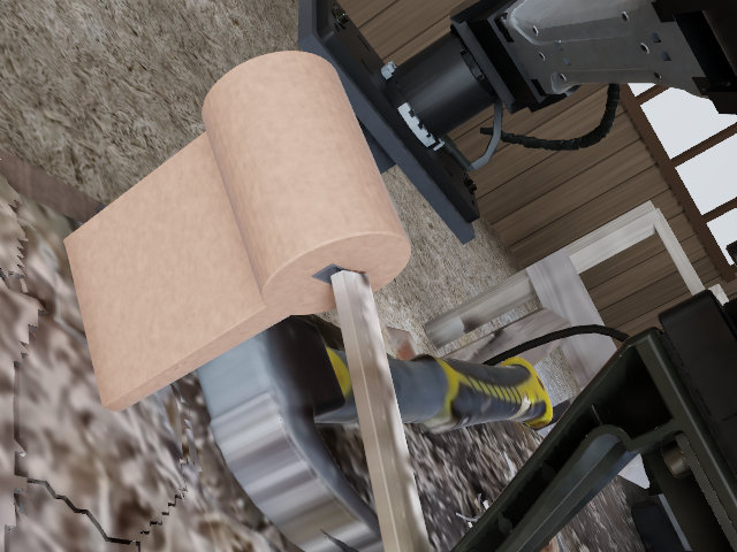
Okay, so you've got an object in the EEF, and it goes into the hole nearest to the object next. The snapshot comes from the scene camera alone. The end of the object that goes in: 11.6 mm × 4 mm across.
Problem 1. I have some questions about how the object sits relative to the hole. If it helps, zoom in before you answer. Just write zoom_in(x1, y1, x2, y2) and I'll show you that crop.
zoom_in(210, 210, 450, 450)
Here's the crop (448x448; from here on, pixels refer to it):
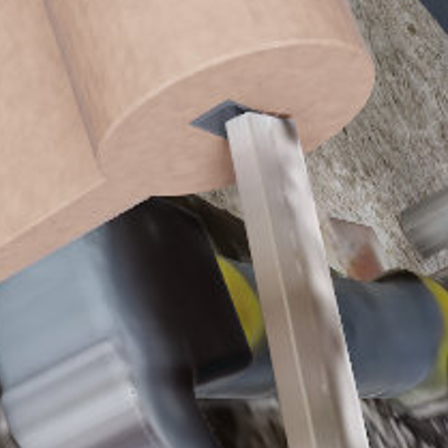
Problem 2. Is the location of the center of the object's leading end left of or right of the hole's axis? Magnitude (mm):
right, 2.7 mm
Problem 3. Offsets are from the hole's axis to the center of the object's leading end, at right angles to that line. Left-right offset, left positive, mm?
-2.7 mm
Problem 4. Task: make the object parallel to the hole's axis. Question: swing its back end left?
no
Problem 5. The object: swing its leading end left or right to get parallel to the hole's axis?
left
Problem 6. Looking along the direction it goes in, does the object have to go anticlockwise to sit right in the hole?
No
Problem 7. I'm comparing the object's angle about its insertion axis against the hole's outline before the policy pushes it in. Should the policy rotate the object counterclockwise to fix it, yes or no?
No.
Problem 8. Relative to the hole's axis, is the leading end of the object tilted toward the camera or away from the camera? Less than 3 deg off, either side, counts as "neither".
toward
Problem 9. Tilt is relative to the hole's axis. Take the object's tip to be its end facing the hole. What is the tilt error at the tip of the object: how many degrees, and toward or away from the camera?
5° toward the camera
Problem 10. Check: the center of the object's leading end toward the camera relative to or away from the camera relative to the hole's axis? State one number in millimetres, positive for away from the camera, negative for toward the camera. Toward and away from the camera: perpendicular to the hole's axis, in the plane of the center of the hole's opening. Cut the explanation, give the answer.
-0.8
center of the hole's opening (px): (239, 124)
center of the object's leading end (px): (260, 118)
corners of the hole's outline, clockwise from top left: (197, 123), (230, 103), (280, 125), (248, 144)
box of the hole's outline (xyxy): [197, 103, 280, 144]
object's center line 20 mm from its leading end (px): (291, 267)
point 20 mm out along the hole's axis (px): (291, 263)
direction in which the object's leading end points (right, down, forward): [-0.20, -0.92, 0.33]
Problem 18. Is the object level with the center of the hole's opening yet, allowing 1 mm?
yes
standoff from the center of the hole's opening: 0.5 mm
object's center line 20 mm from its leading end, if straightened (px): (313, 257)
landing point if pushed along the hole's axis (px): (258, 114)
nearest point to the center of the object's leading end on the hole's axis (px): (241, 128)
